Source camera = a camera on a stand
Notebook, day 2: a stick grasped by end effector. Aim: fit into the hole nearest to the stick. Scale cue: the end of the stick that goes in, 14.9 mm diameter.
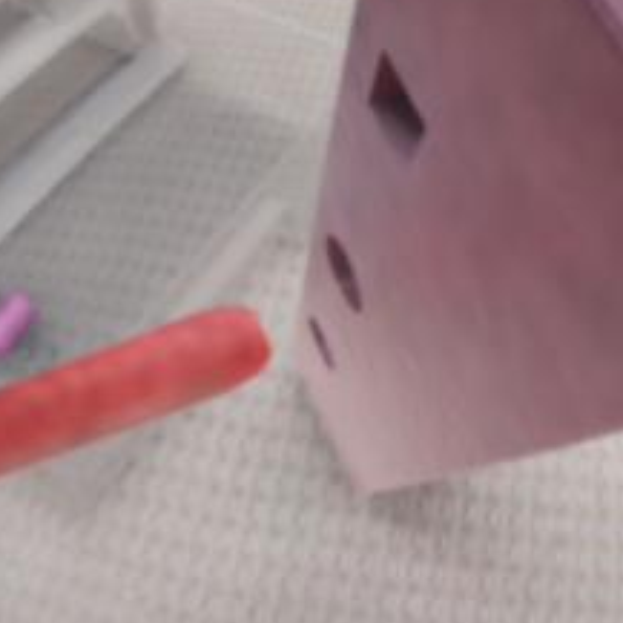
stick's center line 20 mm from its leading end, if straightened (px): (155, 375)
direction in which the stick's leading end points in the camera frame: [0.86, -0.30, 0.41]
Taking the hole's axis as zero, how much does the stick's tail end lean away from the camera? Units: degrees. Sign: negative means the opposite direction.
-2
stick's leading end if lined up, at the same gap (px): (250, 309)
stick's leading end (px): (261, 333)
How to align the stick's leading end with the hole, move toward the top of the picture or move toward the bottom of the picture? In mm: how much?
4.7 mm up
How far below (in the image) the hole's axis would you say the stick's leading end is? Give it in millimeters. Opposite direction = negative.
4.7
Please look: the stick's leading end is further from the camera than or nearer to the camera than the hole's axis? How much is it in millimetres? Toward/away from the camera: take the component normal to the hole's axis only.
Unclear from this view: probably between 11.0 mm nearer and 1.0 mm nearer. I'd look again from closer, or from another side.
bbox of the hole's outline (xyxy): [325, 233, 361, 312]
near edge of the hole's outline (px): (352, 269)
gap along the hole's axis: 18.3 mm
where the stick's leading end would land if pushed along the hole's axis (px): (356, 295)
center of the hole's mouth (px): (343, 273)
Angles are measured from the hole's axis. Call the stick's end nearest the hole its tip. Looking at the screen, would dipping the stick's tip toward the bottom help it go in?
No
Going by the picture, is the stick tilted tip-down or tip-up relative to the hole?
tip-down
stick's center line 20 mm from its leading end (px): (153, 373)
